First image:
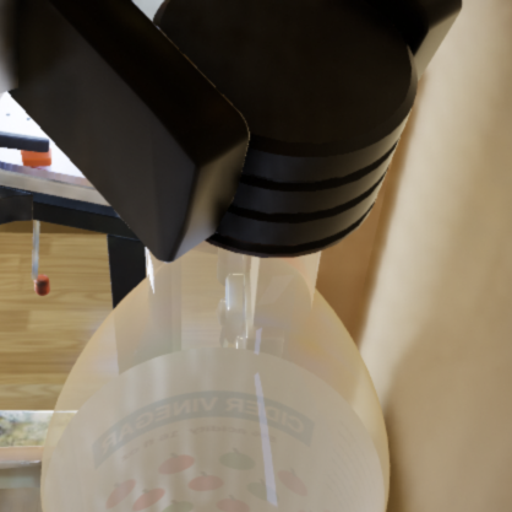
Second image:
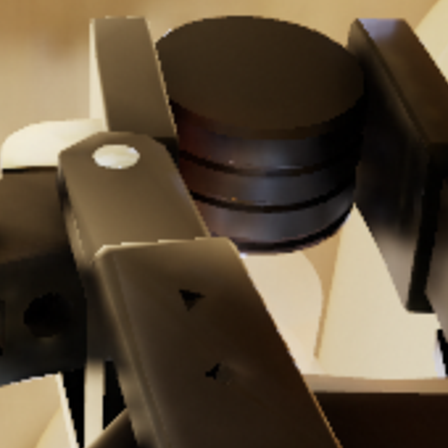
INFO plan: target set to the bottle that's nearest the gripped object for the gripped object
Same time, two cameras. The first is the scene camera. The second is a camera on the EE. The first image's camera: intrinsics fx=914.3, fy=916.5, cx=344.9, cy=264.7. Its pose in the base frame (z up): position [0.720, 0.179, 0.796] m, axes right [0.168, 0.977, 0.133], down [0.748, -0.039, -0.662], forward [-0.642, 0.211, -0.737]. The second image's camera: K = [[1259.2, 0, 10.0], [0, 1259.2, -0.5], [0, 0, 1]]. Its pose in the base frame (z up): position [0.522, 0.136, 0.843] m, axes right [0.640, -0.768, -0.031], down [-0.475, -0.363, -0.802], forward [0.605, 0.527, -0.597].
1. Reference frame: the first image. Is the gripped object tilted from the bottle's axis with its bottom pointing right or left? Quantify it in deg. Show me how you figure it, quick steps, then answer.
Bottom at (263, 161)
10 mm back along its center line: (275, 104)
If it were straight, that would be at (268, 97)
The difference has a component of 7.4 px right
At about 8.61 px/mm, that's 7.4 / 8.61 = 0.9 mm
Its top leans asin(0.9 / 10) = 5° that way, so its bottom points left
Final answer: left, 5°

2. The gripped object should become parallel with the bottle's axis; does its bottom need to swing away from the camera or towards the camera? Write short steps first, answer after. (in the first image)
Bottom at (263, 161)
10 mm back along its center line: (275, 104)
If it were straight, that would be at (268, 97)
The difference has a component of 6.0 px towards the camera
At about 5.39 px/mm, that's 6.0 / 5.39 = 1.1 mm
Its top leans asin(1.1 / 10) = 6° that way, so its bottom points away from the camera
Final answer: towards

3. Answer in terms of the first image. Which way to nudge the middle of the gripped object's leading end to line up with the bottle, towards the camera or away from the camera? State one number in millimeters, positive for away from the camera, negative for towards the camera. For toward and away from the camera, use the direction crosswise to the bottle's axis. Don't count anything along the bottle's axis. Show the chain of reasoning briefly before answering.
The first image: bottom at (263, 161), bottle at (235, 220)
The second image: bottom at (242, 185), bottle at (231, 286)
Let g be the gap along the axis, d the offset away from the first image's camera, and s the offset to the right in the first image
s ≈ 3.0 mm
In the first image it looks 7.6 mm out along the axis: 0.7 g + 0.72 d - 0.01 s = 7.6
In the second image it looks 13.7 mm out along the axis: 0.66 g - 0.61 d + 0.44 s = 13.7
Solving: g = 15.0 mm, d = -4.0 mm
Final answer: 4.0
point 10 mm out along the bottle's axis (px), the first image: (238, 167)
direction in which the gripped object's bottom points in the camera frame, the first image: [-0.22, 0.57, 0.79]
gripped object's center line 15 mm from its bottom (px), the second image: (252, 93)
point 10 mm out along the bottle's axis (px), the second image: (237, 237)
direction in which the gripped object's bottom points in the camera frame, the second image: [0.00, 0.88, 0.48]
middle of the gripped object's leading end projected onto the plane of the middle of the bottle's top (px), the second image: (234, 259)
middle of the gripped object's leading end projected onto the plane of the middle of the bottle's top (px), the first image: (255, 243)
